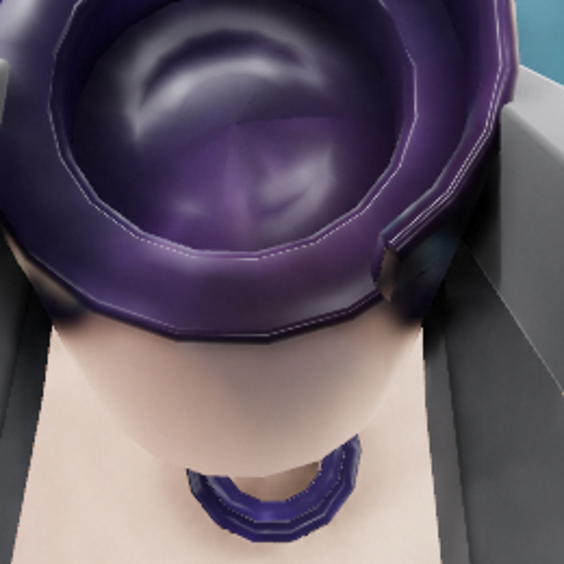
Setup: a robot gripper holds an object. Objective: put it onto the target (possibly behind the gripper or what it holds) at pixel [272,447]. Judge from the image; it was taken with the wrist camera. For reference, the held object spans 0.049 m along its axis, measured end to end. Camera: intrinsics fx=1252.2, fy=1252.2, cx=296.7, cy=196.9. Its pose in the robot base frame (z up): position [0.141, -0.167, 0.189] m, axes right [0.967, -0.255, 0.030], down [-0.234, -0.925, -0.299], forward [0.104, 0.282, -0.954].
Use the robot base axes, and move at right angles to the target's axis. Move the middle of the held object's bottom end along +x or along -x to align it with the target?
+x

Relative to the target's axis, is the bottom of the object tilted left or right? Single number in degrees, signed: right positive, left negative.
0

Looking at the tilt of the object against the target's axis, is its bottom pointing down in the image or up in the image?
Down

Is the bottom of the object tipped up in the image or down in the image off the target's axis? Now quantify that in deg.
5° down

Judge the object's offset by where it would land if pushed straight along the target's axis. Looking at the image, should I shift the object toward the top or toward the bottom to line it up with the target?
Shift it toward the bottom of the image.

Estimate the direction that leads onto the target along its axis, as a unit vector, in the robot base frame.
[0.00, 0.00, -1.00]

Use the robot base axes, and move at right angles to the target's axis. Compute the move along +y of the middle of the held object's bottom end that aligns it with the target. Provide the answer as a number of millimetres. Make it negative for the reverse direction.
-6.1

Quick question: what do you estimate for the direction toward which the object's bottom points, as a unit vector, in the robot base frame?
[-0.02, -0.08, -1.00]

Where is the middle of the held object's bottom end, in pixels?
(242, 305)

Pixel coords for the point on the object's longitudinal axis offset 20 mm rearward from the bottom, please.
(239, 226)

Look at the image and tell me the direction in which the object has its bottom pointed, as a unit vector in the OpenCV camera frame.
[-0.03, 0.37, 0.93]

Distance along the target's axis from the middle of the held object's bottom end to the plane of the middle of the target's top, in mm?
Can't tell exactly when looking along the axis: roughly 61 to 79 mm. A side view would settle it.

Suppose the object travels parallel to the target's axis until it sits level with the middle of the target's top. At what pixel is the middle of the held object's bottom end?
(247, 408)

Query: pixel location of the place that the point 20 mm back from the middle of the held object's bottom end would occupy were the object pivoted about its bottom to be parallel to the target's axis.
(239, 246)

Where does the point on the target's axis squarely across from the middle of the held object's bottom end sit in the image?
(281, 366)
